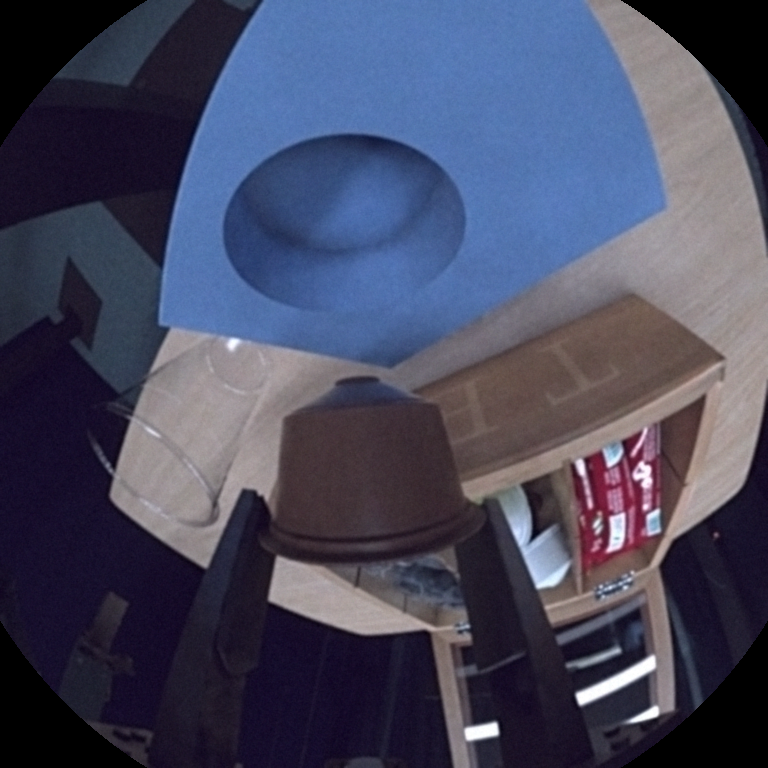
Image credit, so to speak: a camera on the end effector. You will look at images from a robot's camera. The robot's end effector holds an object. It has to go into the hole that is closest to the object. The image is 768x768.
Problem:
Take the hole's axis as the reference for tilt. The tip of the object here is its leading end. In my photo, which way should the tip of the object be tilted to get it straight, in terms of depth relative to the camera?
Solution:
Away from the camera

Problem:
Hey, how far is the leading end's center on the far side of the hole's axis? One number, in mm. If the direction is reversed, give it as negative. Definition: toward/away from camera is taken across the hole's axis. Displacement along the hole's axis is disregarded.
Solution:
31

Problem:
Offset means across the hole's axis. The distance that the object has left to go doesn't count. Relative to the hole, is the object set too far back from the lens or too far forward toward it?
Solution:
Too far back from the lens, 31 mm.

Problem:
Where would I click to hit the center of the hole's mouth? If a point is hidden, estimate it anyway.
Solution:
(345, 245)

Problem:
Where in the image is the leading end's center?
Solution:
(357, 380)

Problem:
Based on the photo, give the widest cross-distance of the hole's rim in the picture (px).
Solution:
244

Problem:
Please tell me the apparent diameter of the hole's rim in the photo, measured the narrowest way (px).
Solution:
177

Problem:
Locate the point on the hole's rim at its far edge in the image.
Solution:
(350, 311)

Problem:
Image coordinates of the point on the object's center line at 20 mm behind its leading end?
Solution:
(365, 461)

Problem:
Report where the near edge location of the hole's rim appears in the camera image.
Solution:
(338, 133)

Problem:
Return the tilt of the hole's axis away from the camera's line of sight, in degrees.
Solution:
44

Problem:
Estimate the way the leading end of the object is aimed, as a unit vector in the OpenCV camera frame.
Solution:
[-0.10, -0.98, 0.16]

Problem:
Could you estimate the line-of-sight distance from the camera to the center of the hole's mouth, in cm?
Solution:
5.9 cm

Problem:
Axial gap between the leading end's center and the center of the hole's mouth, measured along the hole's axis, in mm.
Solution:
15 mm

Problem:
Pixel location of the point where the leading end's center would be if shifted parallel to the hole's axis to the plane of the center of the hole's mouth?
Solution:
(352, 329)
